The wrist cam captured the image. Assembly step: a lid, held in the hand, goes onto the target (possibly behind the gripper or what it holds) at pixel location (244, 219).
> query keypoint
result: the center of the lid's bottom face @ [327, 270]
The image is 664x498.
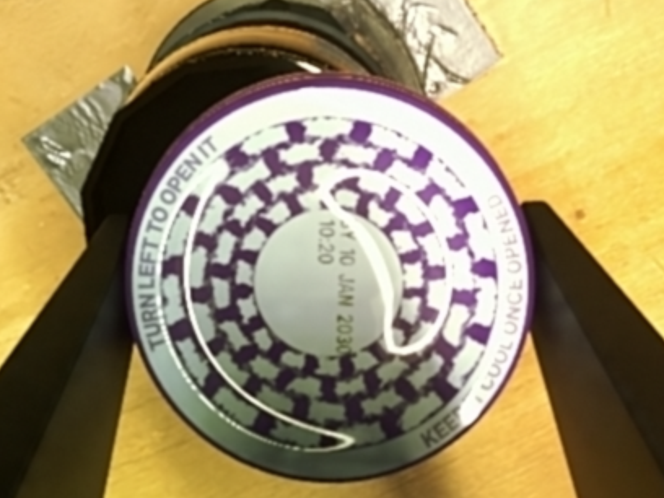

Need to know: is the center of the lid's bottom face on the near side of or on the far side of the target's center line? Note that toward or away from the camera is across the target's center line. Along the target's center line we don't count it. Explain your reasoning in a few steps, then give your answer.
Leading end at [327, 270], target at [244, 219]
Gap along the axis ≈ 8.4 mm
Pushed straight on, it lands at [326, 254]
Its miss has a component of 24.7 px to the far side
Scale that way ≈ 5.42 px/mm
Offset = 24.7 / 5.42 = 4.6 mm
Final answer: Far side
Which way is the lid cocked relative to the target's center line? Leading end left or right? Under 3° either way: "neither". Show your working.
Leading end at [327, 270]
10 mm back along its center line: [328, 290]
If it were straight, that would be at [329, 291]
The difference has a component of 0.7 px left
At about 6.45 px/mm, that's 0.7 / 6.45 = 0.1 mm
Its tail end leans asin(0.1 / 10) = 1° that way, so its leading end points right
Final answer: neither
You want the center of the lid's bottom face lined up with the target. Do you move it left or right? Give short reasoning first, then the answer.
Leading end at [327, 270], target at [244, 219]
Gap along the axis ≈ 8.4 mm
Pushed straight on, it lands at [326, 254]
Its miss has a component of 85.8 px right
Scale that way ≈ 5.51 px/mm
Offset = 85.8 / 5.51 = 15.6 mm
Final answer: Left
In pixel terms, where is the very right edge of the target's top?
[410, 240]
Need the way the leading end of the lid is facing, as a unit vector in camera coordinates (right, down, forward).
[0.03, -0.03, 1.00]
